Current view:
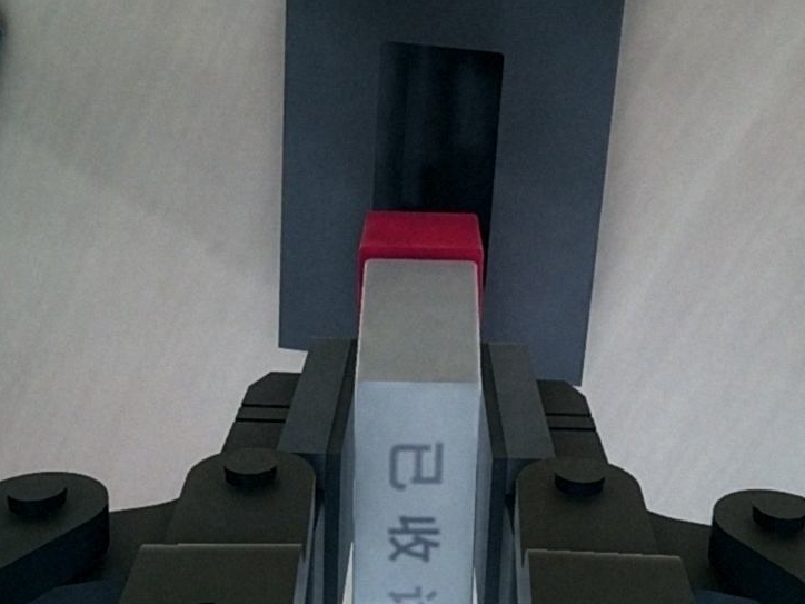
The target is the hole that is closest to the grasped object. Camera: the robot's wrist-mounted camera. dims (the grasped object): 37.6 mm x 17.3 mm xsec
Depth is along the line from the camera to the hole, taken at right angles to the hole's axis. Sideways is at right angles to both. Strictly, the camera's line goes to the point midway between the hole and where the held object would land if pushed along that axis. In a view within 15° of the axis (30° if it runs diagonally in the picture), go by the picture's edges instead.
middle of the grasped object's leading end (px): (419,325)
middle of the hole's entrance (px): (434,169)
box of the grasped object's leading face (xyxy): [363, 209, 477, 434]
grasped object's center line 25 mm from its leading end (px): (417,386)
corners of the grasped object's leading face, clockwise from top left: (366,209), (477,212), (469,434), (363,433)
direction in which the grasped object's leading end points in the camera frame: [-0.05, -0.23, 0.97]
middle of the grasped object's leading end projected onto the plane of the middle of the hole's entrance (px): (426,308)

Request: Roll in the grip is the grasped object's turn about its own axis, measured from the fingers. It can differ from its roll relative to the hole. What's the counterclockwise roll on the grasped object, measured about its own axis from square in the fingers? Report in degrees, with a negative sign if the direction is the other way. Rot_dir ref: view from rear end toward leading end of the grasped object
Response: 0.8

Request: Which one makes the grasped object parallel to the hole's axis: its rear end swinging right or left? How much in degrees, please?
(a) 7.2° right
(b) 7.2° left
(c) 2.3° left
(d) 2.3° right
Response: b

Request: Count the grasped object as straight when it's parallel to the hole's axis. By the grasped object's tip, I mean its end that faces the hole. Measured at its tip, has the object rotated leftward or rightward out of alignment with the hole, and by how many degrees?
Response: Leftward, 7.2°

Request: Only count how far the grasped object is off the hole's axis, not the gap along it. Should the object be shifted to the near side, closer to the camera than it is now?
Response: Yes

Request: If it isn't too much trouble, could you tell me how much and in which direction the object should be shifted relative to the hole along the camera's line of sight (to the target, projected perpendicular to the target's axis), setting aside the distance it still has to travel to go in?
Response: 22 mm toward the camera

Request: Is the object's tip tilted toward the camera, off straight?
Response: No.

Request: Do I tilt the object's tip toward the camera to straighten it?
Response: Yes.

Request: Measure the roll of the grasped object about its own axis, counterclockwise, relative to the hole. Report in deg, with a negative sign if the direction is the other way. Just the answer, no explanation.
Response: 2.4
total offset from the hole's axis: 24 mm
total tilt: 11.2°
